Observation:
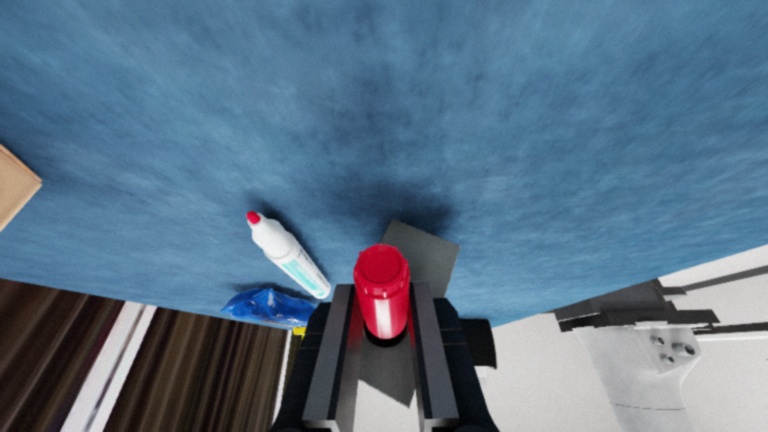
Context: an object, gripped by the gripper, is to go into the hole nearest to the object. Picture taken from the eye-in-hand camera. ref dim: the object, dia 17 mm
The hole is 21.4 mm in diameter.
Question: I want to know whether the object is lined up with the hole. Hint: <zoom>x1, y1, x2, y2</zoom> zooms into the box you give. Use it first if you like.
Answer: <zoom>310, 260, 460, 410</zoom>
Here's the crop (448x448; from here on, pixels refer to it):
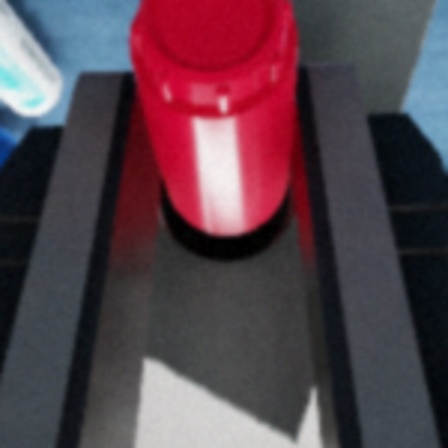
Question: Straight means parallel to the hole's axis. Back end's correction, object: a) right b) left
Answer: a
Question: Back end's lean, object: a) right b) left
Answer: b
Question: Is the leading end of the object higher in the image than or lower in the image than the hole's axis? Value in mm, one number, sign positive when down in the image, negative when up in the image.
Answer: -0.4
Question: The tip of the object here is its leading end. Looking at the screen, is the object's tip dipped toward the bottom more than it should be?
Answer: Yes
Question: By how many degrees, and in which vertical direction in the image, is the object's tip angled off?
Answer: 10° down
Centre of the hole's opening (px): (226, 174)
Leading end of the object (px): (226, 168)
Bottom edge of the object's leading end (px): (226, 237)
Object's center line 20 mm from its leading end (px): (221, 112)
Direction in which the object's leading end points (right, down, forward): [0.04, 0.65, 0.76]
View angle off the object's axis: 18°
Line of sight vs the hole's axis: 7°
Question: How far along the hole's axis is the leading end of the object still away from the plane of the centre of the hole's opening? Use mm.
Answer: Hard to tell from nearly end-on: roughly 0 to 10 mm. A look from the side would settle it.
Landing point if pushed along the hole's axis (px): (226, 171)
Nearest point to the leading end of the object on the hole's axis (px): (226, 171)
